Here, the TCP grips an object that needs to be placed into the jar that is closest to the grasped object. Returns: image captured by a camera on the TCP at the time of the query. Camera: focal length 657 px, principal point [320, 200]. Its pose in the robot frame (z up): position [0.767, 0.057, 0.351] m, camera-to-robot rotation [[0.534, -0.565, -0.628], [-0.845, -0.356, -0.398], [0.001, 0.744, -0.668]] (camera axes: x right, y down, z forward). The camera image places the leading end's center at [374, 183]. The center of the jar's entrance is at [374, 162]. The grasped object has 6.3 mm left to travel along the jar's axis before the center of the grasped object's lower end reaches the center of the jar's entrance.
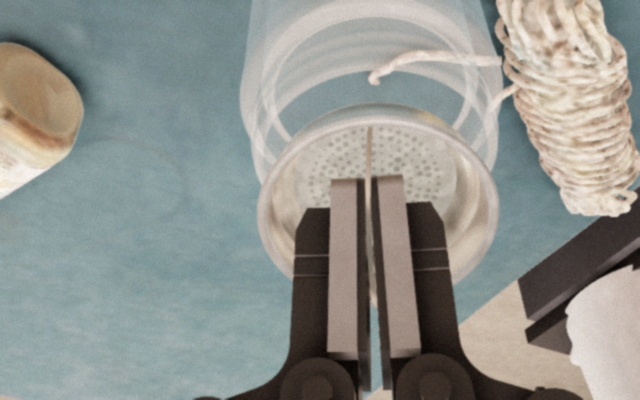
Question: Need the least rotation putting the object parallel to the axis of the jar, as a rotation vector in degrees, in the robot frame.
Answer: [8, -9, 0]

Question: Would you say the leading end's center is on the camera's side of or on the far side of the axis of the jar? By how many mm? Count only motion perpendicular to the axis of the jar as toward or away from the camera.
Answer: 0.6 mm to the far side

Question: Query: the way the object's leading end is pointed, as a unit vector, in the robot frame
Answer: [-0.16, -0.14, -0.98]

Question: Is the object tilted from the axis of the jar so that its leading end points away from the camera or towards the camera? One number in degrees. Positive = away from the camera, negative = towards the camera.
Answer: 12

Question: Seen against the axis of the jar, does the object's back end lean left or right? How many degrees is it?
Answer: 1° left

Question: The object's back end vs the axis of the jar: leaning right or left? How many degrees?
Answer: 1° left

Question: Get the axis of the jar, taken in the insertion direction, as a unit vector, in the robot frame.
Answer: [0.00, 0.00, -1.00]

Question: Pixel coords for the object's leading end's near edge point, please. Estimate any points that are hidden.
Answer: [368, 101]

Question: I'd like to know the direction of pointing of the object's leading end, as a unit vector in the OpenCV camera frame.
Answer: [0.03, -0.59, 0.81]

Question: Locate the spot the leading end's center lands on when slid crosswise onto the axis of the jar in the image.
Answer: [376, 181]

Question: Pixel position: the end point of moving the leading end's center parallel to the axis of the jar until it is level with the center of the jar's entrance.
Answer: [373, 164]
